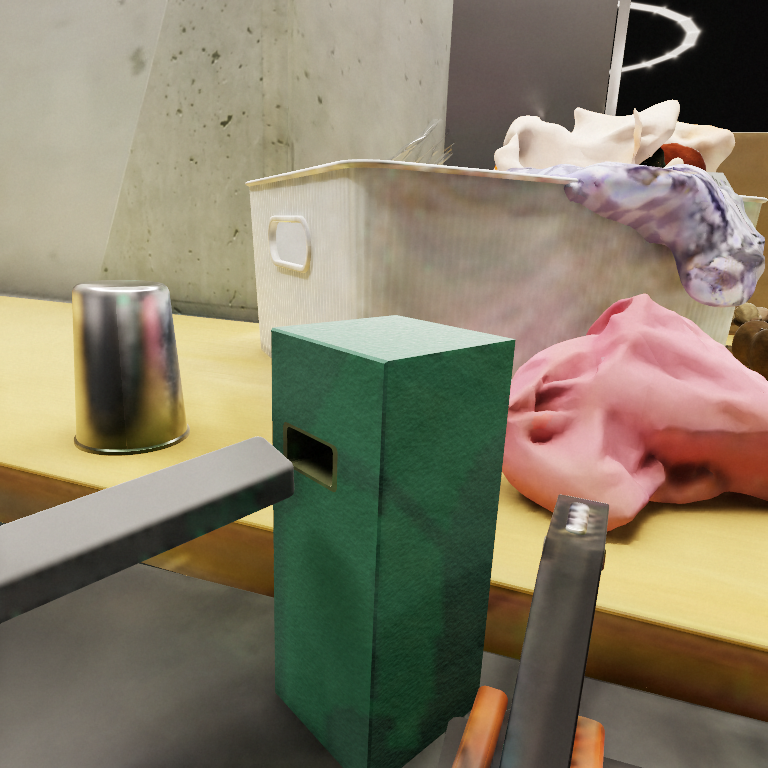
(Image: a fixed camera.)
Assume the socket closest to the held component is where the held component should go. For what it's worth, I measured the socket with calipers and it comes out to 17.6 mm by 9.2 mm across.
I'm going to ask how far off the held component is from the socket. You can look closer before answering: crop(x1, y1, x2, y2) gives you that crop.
crop(0, 250, 410, 660)
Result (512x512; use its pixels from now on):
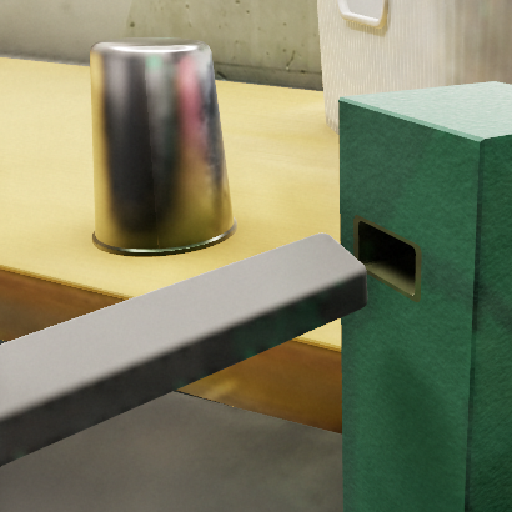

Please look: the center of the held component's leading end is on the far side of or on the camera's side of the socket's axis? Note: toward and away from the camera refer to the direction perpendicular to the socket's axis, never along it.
far side

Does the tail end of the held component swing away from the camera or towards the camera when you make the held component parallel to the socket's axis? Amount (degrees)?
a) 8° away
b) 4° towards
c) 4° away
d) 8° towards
b

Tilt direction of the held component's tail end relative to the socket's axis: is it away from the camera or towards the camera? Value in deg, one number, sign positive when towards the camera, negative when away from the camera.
-4

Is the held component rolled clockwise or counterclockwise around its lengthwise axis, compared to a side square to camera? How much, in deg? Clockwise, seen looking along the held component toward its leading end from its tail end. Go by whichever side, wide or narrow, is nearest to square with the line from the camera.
clockwise, 35°

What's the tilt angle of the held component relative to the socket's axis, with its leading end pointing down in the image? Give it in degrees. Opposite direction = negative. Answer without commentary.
-5

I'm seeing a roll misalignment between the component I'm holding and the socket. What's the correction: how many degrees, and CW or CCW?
6° CCW

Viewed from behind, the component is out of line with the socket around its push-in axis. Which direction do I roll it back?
Counterclockwise
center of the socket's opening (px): x=385, y=256
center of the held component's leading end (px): x=349, y=265
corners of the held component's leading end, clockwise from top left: x=325, y=228, x=373, y=264, x=375, y=303, x=328, y=265
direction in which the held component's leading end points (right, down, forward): [0.75, -0.25, 0.61]
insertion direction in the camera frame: [0.74, -0.15, 0.66]
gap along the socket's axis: 6.6 mm
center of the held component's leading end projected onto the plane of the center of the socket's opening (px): x=380, y=256
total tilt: 6°
